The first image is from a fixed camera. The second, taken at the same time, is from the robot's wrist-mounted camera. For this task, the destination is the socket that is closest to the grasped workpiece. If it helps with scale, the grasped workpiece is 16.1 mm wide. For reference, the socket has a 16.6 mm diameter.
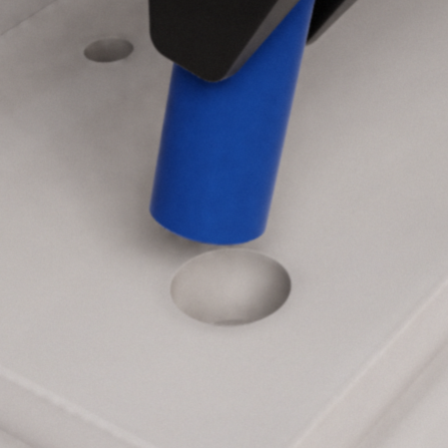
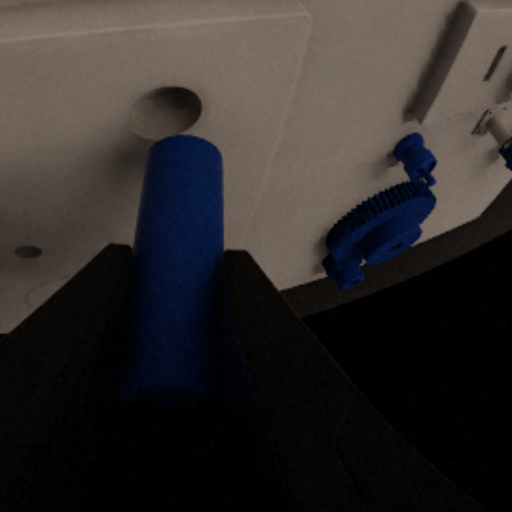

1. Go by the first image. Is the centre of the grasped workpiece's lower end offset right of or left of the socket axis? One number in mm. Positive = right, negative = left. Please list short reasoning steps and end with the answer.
Leading end at [207, 218], socket at [230, 284]
Gap along the axis ≈ 12.1 mm
Pushed straight in, it lands at [212, 286]
Its miss has a component of 18.0 px left
Scale that way ≈ 7.11 px/mm
Offset = 18.0 / 7.11 = 2.5 mm
Answer: -2.5

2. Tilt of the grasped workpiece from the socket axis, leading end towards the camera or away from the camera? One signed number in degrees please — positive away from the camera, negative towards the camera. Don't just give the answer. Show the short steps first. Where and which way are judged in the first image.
If it were straight, the grasped workpiece would be seen about 53° from end-on
It's seen about 64° from end-on
Its tail end leans 64 - 53 = 11° away from the camera, so its leading end points towards the camera
Answer: -11
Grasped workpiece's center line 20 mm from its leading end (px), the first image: [233, 82]
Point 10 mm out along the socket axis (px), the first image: [226, 228]
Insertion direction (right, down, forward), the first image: [0.12, 0.80, 0.58]
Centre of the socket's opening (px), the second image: [165, 114]
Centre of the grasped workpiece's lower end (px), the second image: [184, 160]
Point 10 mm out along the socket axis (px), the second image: [174, 148]
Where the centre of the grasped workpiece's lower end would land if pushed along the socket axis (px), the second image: [172, 119]

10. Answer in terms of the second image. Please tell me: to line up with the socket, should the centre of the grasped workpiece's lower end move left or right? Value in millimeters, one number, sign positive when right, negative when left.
-1.3

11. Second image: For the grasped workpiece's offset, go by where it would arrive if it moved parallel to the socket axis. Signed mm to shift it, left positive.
1.3 mm

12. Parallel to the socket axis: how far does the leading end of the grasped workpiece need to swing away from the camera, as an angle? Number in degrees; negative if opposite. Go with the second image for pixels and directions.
-8
